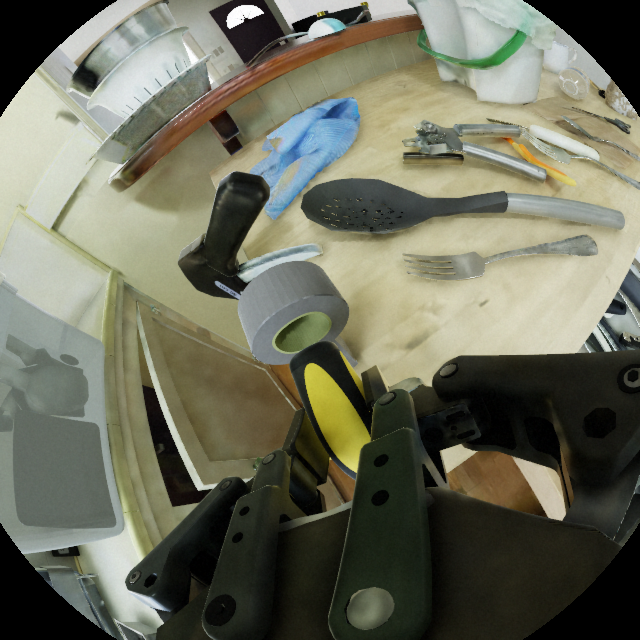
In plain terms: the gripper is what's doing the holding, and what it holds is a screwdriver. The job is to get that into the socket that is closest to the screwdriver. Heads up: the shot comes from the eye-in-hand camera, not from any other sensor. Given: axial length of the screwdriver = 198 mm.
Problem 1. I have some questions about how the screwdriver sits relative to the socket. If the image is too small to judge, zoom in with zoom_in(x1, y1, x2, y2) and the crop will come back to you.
zoom_in(190, 240, 400, 450)
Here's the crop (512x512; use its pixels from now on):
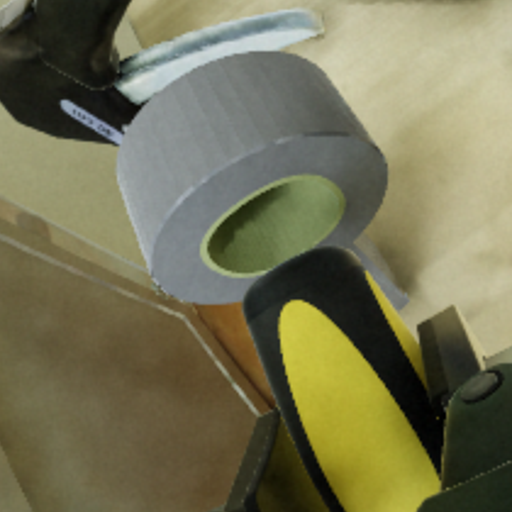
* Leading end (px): x=289, y=263
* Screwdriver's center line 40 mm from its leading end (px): x=392, y=457
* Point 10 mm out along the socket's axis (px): x=295, y=268
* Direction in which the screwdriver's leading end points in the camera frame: [-0.46, -0.84, 0.28]
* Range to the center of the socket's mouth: 13.0 cm
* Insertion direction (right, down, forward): [-0.44, -0.73, 0.52]
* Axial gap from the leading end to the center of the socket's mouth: 12.3 mm
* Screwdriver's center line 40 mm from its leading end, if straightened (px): x=393, y=456
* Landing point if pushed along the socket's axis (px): x=263, y=213
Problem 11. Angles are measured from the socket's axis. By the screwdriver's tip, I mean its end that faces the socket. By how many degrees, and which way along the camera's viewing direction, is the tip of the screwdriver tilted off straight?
16° toward the camera
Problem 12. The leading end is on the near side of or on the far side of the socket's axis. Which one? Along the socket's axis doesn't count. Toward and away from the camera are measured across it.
Near side
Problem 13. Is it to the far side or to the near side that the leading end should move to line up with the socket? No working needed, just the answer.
Far side
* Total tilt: 16°
